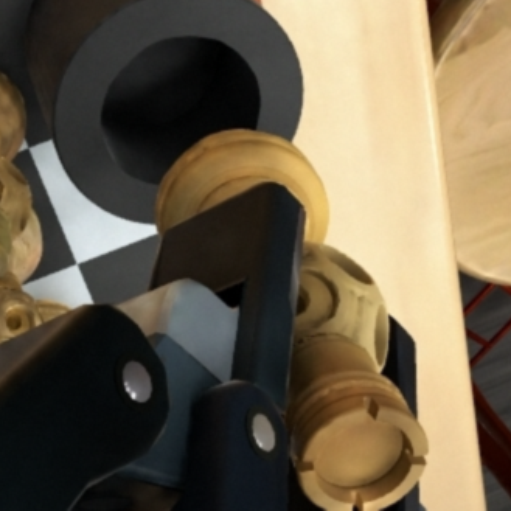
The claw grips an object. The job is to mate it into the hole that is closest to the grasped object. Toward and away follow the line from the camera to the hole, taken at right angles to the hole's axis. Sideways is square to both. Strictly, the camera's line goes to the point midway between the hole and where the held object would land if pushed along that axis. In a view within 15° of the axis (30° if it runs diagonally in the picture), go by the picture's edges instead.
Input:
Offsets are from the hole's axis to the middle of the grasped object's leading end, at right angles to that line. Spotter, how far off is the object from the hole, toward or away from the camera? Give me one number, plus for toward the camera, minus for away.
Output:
-3 mm
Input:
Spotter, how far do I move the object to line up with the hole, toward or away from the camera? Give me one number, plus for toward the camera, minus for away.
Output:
+3 mm
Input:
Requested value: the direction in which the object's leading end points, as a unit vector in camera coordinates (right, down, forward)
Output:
[-0.17, -0.41, 0.90]
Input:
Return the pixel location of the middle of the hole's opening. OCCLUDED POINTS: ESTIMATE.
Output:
[182, 115]
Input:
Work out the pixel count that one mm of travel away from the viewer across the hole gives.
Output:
4.1
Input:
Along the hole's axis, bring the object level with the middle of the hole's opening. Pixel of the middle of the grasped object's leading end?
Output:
[186, 125]
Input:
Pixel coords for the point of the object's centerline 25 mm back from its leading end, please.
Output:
[267, 266]
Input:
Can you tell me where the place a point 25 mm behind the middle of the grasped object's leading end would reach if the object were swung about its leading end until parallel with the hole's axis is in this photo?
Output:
[283, 282]
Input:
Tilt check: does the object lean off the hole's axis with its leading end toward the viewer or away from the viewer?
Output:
Away
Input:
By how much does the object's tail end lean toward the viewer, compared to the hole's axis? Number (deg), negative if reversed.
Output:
10.3
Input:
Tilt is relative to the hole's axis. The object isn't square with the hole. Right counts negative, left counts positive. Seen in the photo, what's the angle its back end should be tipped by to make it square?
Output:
-2.1°
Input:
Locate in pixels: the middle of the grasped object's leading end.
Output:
[237, 206]
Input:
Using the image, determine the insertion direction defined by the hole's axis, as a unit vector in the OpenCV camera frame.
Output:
[-0.28, -0.52, 0.81]
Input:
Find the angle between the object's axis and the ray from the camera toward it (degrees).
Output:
25.8
